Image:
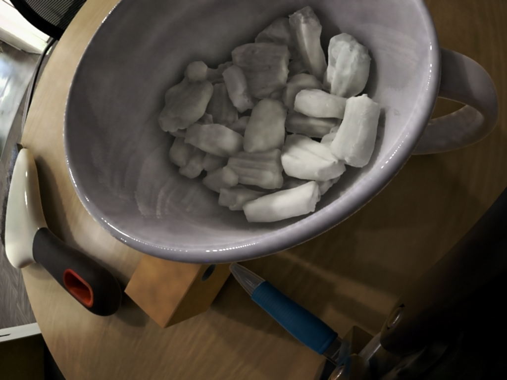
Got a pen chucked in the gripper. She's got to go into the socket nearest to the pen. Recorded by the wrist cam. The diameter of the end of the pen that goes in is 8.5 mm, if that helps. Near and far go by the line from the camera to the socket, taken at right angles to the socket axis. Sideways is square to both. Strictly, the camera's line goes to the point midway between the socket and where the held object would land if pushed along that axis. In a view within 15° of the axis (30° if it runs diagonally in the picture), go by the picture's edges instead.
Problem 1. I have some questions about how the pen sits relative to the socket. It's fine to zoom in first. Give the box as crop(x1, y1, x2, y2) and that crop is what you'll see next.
crop(170, 200, 290, 320)
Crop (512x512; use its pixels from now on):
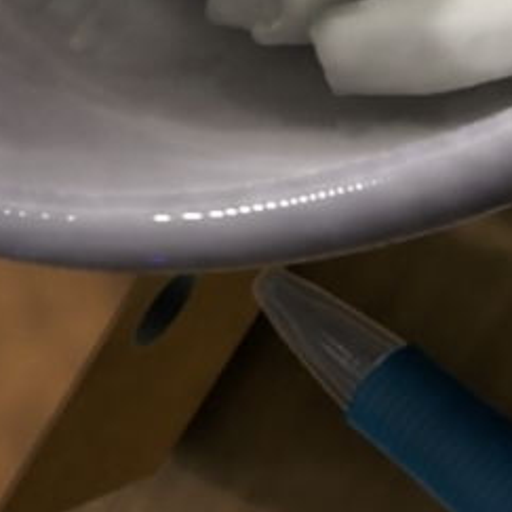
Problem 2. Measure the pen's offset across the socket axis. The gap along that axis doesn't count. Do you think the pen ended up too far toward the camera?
No
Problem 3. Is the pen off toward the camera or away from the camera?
away from the camera
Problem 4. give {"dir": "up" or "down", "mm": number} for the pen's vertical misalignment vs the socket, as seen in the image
{"dir": "up", "mm": 8}
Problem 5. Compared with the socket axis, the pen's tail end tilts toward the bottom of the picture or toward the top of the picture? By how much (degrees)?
Down, 8°
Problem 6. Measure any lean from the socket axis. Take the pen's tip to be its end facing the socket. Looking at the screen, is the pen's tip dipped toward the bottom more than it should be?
No
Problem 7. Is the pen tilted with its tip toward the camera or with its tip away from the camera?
It's tilted 13° with its tip away from the camera.
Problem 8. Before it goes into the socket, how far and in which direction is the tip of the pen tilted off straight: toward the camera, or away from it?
13° away from the camera
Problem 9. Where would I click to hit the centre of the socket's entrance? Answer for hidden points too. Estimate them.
(165, 308)
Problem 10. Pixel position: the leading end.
(265, 279)
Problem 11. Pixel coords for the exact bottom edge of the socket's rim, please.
(138, 347)
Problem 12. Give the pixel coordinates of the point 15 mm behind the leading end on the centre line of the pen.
(366, 370)
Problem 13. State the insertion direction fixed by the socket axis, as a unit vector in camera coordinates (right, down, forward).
[-0.83, -0.46, 0.32]
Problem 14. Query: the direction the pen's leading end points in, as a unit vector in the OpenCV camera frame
[-0.70, -0.45, 0.55]
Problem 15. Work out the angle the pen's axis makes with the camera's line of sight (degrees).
63°
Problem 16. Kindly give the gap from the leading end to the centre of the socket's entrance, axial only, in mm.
5 mm
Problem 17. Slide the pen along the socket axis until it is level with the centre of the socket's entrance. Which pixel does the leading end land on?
(223, 251)
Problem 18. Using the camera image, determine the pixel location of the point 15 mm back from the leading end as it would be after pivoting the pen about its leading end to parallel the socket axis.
(385, 358)
